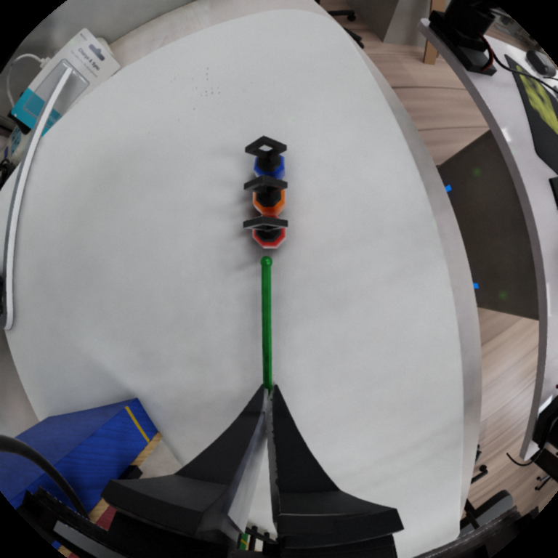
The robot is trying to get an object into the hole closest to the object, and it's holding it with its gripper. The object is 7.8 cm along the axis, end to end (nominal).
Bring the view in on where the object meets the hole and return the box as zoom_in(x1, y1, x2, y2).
zoom_in(130, 130, 330, 330)
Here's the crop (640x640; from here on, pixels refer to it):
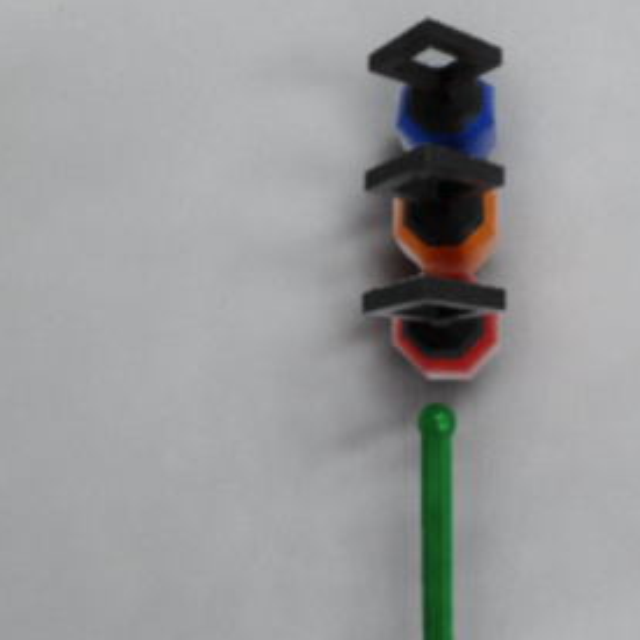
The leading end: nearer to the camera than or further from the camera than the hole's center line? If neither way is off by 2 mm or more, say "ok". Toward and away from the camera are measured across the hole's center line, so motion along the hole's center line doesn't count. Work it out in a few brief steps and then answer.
Leading end at (436, 402), hole at (433, 187)
Gap along the axis ≈ 28.9 mm
Pushed straight in, it lands at (436, 195)
Its miss has a component of 7.3 px further from the camera
Scale that way ≈ 2.36 px/mm
Offset = 7.3 / 2.36 = 3.1 mm
Answer: further
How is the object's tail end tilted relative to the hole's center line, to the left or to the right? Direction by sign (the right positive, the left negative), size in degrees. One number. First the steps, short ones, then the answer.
Leading end at (436, 402)
20 mm back along its center line: (437, 552)
If it were straight, that would be at (437, 551)
The difference has a component of 0.5 px to the left
At about 7.47 px/mm, that's 0.5 / 7.47 = 0.1 mm
Its tail end leans asin(0.1 / 20) = 0° that way
Answer: 0
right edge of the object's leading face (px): (454, 402)
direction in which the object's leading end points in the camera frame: [-0.01, -1.00, 0.02]
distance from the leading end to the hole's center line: 3.1 mm
